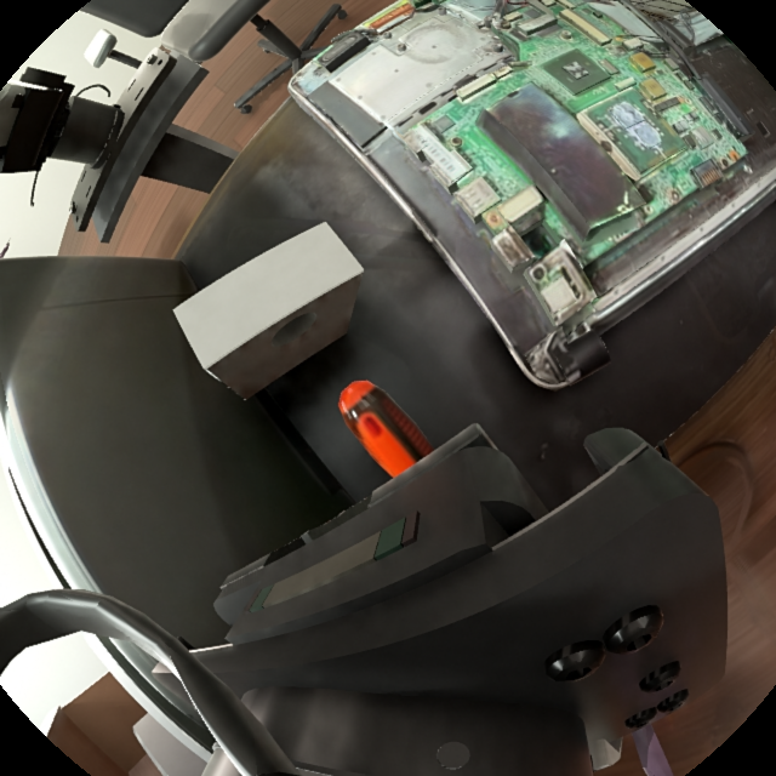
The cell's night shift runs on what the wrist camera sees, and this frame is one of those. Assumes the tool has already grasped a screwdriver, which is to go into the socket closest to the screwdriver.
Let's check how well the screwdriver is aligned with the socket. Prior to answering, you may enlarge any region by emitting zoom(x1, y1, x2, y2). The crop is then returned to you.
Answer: zoom(210, 230, 490, 510)
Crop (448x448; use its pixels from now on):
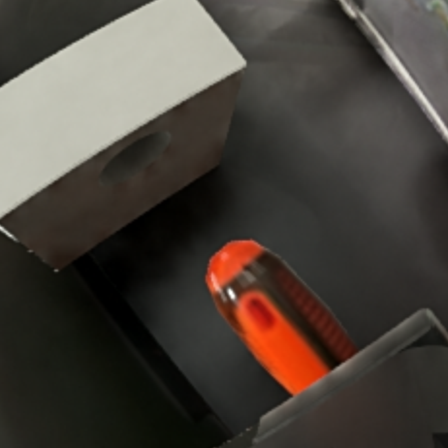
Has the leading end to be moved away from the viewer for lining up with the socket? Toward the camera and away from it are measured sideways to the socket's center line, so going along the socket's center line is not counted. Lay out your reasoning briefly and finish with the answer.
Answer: Leading end at (220, 250), socket at (135, 159)
Gap along the axis ≈ 29.5 mm
Pushed straight in, it lands at (145, 144)
Its miss has a component of 6.2 px toward the viewer
Scale that way ≈ 1.44 px/mm
Offset = 6.2 / 1.44 = 4.3 mm
Answer: yes
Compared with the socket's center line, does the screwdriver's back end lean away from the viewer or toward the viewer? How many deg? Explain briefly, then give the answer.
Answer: If it were straight, the screwdriver would be seen about 84° from end-on
It's seen about 90° from end-on
Its back end leans 90 - 84 = 6° away from the viewer, so its leading end points toward the viewer
Answer: away, 6°
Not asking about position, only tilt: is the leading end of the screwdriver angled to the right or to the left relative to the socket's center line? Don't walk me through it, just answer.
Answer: left
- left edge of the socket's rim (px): (99, 184)
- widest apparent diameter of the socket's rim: 86 px
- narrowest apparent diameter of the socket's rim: 28 px
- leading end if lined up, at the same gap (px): (206, 262)
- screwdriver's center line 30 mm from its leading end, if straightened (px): (301, 362)
